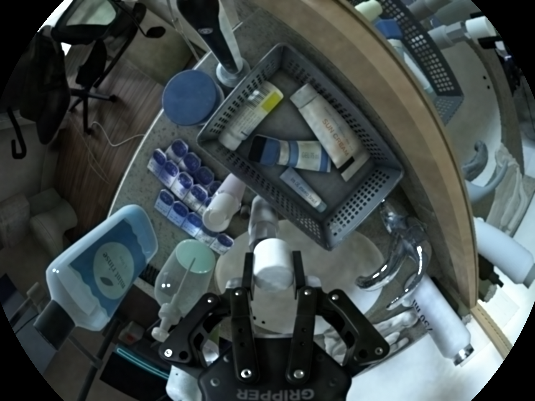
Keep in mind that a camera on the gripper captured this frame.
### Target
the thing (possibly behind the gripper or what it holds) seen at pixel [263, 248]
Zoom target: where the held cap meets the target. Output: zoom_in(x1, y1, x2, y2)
zoom_in(230, 210, 330, 310)
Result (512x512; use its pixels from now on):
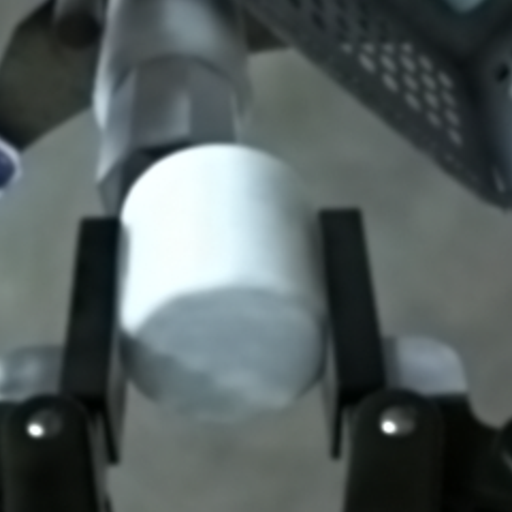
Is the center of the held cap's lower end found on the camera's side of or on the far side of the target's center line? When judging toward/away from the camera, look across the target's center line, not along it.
camera's side
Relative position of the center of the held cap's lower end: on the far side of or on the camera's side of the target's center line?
camera's side
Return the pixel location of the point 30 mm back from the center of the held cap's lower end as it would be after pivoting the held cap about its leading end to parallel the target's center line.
(225, 332)
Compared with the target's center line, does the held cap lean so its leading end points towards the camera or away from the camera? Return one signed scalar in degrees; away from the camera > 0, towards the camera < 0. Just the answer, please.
-3
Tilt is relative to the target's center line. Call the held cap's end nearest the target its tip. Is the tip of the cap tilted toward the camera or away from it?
toward
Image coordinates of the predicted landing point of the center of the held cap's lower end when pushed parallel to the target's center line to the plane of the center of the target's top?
(217, 183)
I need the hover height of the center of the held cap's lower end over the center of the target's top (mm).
12 mm
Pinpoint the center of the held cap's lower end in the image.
(219, 219)
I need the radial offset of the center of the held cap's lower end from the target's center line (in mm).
9 mm
